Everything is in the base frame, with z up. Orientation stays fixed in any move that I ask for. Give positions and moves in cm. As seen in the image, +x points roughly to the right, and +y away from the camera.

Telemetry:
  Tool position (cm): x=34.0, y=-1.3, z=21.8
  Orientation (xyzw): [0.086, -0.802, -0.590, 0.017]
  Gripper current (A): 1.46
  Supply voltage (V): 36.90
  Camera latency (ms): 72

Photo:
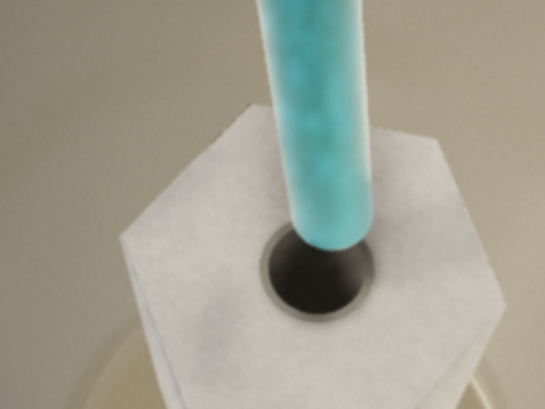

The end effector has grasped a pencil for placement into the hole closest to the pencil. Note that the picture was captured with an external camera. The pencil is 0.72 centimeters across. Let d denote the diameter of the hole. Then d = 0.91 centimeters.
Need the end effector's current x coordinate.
34.0 cm
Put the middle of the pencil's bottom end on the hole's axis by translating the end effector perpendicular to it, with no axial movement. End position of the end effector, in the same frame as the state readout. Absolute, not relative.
x=33.9, y=-1.5, z=21.8
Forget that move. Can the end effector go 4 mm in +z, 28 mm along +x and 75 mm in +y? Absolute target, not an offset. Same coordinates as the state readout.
x=36.8, y=6.2, z=22.2
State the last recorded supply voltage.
36.90 V
